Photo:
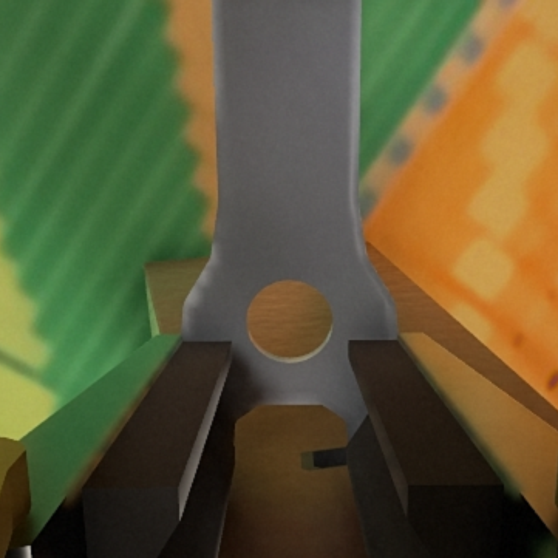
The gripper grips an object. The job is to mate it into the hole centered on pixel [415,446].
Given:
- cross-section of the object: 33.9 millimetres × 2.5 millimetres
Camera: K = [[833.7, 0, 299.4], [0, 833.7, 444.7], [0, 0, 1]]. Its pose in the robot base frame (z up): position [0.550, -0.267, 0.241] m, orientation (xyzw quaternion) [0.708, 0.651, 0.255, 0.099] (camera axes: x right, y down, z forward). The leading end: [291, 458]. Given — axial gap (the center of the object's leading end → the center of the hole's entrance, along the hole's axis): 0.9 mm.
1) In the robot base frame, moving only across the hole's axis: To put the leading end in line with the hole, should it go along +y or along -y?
+y
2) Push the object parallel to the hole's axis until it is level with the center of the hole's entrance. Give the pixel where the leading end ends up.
[291, 463]
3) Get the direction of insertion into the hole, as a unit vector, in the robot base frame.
[1.00, 0.00, 0.00]
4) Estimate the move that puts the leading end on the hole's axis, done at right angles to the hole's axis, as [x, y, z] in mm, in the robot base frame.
[0.0, 22.0, 0.1]
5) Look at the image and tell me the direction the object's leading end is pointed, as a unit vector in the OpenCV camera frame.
[0.00, 0.88, 0.48]
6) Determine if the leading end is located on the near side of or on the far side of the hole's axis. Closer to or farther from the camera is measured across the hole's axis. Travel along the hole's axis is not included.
Near side
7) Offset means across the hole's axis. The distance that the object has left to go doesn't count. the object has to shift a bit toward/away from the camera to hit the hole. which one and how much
away, 6.3 mm
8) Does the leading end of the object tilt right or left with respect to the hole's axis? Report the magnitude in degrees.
Left, 1°
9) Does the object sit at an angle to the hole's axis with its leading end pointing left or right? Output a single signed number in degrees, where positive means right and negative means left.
-1
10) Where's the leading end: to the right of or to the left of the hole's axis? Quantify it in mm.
Left, 21.1 mm
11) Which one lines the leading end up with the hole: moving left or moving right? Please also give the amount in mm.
Right, 21.1 mm
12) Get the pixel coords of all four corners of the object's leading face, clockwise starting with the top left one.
[208, 455], [376, 454], [377, 461], [207, 463]
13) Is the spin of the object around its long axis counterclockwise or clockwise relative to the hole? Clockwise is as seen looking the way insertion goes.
Clockwise
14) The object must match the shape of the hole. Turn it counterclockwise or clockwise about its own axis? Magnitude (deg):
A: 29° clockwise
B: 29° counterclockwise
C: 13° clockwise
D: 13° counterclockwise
D
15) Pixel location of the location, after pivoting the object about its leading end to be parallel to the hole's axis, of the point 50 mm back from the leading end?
[281, 146]
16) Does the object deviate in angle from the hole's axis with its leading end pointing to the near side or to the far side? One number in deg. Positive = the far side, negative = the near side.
-1
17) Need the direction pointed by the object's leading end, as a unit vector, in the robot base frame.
[1.00, -0.02, 0.01]
